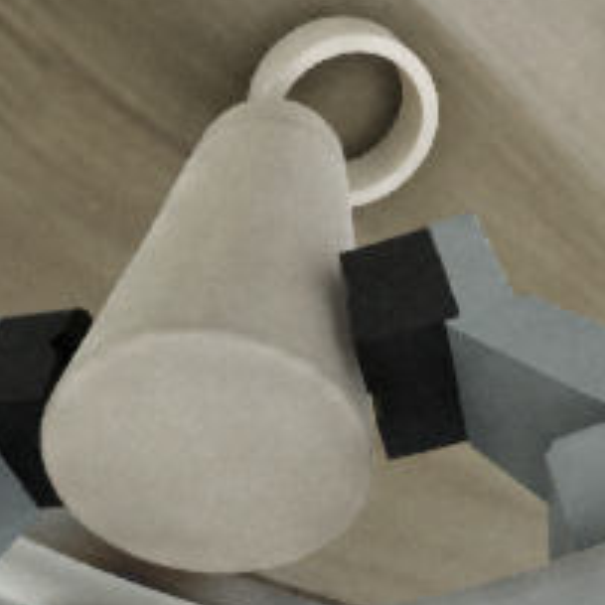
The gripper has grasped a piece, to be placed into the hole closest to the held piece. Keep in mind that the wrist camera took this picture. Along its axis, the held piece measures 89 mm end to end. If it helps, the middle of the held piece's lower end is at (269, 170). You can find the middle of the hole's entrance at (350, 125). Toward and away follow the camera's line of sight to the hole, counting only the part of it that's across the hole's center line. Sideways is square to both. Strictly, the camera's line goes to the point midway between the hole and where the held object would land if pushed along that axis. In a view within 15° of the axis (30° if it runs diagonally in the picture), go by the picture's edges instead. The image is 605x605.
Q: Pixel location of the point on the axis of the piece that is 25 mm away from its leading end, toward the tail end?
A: (260, 216)
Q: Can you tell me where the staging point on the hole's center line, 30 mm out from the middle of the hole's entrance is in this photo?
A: (393, 192)
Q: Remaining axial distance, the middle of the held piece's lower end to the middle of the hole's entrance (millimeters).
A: 13.1 mm
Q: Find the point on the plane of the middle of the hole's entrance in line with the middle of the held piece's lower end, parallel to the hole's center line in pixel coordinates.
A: (259, 142)
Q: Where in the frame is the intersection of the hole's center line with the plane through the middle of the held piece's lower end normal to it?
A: (367, 151)
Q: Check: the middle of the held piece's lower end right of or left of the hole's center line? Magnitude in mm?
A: left, 18.8 mm
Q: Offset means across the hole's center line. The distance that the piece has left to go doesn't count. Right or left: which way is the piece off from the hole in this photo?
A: It's off to the left.
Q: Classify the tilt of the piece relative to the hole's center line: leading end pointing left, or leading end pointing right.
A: right
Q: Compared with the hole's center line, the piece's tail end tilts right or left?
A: left
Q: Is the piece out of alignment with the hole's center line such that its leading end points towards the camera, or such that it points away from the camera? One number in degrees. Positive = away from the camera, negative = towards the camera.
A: 14
